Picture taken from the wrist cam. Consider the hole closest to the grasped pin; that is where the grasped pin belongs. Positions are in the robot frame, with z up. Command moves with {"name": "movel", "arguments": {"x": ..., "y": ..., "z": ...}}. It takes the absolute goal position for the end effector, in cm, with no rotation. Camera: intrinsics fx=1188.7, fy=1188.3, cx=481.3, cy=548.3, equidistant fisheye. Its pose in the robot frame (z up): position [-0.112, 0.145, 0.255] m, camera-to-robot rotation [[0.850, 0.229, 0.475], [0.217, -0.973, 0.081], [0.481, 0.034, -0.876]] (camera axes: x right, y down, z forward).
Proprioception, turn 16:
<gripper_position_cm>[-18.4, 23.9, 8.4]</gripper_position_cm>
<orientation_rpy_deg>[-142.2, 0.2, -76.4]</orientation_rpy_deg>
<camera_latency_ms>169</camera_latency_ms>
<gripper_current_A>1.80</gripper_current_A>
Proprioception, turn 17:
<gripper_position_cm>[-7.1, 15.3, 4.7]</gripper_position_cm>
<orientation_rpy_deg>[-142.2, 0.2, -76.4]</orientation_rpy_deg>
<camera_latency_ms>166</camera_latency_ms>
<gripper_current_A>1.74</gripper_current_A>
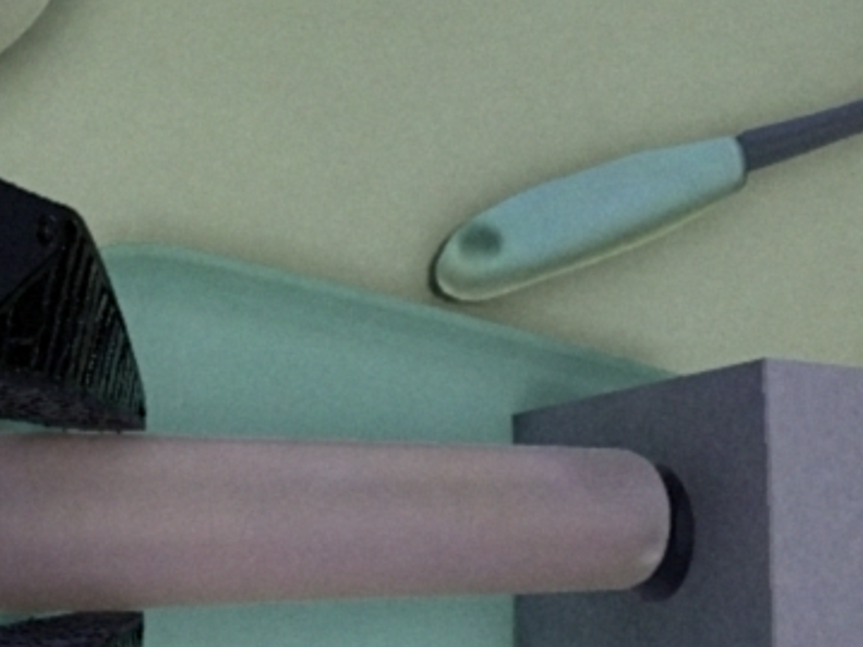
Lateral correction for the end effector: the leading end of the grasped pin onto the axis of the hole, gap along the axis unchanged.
{"name": "movel", "arguments": {"x": -7.0, "y": 15.0, "z": 3.6}}
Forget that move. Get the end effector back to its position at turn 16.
{"name": "movel", "arguments": {"x": -18.4, "y": 23.9, "z": 8.4}}
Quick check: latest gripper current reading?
1.74 A
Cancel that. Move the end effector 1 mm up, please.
{"name": "movel", "arguments": {"x": -7.1, "y": 15.3, "z": 4.8}}
